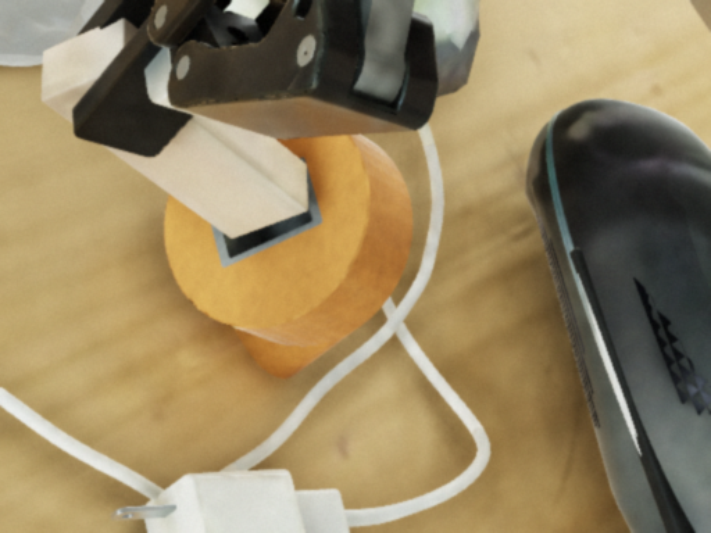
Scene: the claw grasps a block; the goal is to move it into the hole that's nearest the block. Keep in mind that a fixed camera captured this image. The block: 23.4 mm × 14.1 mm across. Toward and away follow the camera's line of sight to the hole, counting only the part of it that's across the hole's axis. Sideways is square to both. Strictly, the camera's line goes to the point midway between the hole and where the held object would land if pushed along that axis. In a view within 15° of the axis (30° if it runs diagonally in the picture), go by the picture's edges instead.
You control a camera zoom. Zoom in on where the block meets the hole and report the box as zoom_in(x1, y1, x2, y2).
zoom_in(20, 0, 380, 360)
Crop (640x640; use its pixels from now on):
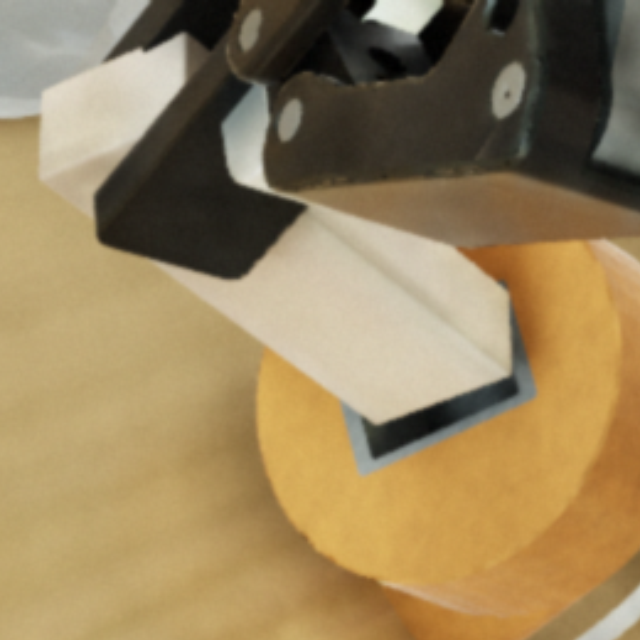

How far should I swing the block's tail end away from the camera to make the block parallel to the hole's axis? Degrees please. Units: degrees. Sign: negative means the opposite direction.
-12

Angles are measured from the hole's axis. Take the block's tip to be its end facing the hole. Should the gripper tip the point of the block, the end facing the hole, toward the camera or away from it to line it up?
Away from it

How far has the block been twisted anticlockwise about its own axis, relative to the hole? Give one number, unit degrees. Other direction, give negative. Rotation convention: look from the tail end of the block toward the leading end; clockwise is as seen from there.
-7

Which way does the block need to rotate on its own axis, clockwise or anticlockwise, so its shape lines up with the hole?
anticlockwise

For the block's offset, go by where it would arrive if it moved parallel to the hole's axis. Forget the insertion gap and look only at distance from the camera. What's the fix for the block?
Move it away from the camera.

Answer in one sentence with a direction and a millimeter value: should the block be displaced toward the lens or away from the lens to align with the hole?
It should be displaced 3.9 mm away from the lens.

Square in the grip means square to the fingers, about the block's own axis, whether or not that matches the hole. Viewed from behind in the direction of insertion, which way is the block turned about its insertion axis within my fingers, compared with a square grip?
Clockwise

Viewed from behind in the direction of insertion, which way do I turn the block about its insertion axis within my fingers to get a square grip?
Anticlockwise

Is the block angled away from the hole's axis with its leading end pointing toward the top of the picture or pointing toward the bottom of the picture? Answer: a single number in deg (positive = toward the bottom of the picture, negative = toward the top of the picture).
8

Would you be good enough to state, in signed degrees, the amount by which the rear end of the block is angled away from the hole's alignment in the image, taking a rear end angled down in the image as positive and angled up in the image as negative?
-8°
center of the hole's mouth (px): x=432, y=378
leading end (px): x=442, y=359
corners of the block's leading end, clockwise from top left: x=374, y=343, x=510, y=291, x=513, y=376, x=375, y=427
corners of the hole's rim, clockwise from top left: x=346, y=363, x=492, y=295, x=520, y=393, x=372, y=461
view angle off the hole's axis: 32°
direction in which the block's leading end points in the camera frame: [0.53, 0.41, 0.75]
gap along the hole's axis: 5.8 mm
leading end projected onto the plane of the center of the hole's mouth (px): x=462, y=369
